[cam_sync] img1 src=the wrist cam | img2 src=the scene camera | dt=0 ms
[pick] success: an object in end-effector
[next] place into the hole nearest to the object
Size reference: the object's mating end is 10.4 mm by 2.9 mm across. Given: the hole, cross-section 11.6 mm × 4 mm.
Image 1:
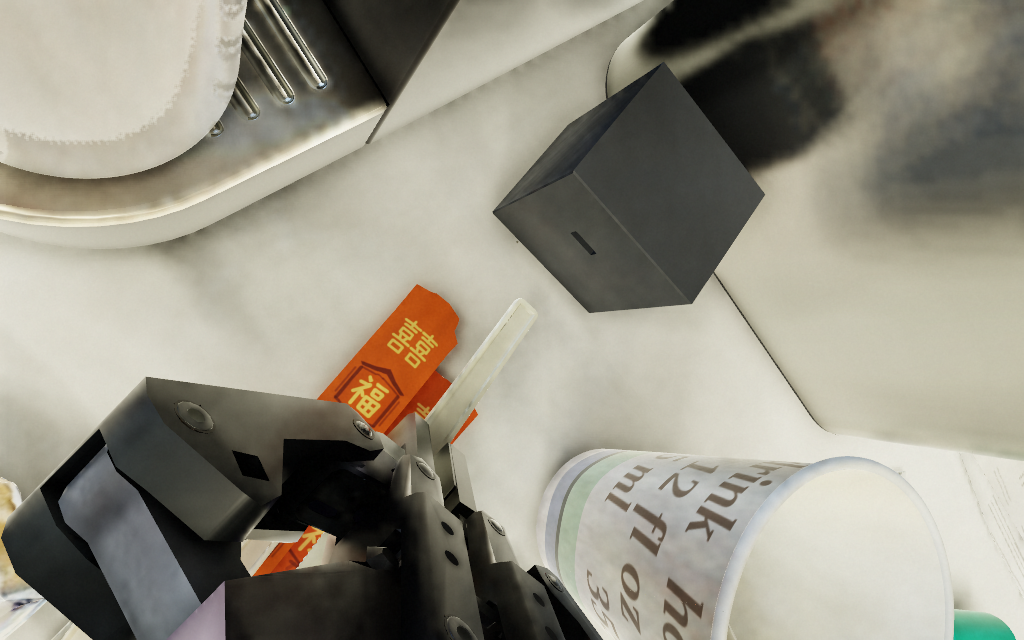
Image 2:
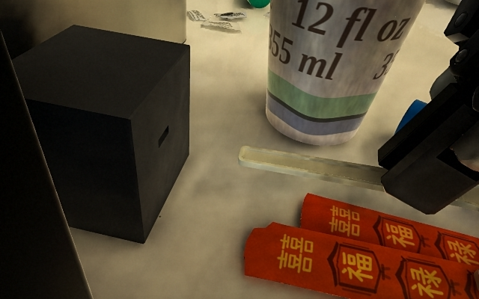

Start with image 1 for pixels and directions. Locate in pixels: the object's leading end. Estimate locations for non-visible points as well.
[528, 305]

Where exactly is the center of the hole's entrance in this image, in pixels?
[583, 243]

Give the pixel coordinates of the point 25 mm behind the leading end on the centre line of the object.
[486, 363]

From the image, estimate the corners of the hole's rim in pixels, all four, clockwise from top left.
[570, 232], [576, 230], [597, 253], [590, 255]

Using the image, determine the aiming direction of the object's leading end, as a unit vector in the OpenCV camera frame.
[0.56, -0.77, 0.32]

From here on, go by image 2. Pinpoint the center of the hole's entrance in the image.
[163, 136]

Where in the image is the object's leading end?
[239, 154]

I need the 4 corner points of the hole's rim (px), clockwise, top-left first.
[168, 124], [168, 132], [158, 148], [158, 140]

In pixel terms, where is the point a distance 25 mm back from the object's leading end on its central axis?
[302, 165]

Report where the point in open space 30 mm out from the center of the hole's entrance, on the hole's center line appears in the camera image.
[235, 150]

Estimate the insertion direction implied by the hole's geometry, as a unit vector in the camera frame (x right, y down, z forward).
[-0.98, -0.20, 0.09]

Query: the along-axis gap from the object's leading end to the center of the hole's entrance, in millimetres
31.9

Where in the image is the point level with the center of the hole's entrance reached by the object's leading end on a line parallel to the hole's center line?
[162, 139]

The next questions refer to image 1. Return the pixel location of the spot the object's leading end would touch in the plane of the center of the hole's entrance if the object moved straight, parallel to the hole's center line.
[580, 239]

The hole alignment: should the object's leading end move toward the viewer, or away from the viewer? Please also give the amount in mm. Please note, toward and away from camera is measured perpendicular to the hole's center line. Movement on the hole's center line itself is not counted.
0.4 mm away

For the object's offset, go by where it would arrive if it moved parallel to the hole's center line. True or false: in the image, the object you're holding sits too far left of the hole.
True

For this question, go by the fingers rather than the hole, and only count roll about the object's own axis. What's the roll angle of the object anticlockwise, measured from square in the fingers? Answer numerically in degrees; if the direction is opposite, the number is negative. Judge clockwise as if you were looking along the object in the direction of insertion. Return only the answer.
0.2

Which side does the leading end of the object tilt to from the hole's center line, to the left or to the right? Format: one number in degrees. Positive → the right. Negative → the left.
-2.0

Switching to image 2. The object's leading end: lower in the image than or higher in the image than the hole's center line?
Lower

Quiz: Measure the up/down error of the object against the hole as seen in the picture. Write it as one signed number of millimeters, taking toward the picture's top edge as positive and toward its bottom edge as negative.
-1.3 mm

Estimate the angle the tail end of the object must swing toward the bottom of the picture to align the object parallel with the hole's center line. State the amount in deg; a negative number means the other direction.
1.9

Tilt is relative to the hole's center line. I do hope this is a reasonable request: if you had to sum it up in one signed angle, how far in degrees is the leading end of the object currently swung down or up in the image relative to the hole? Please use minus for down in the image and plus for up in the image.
-1.9°
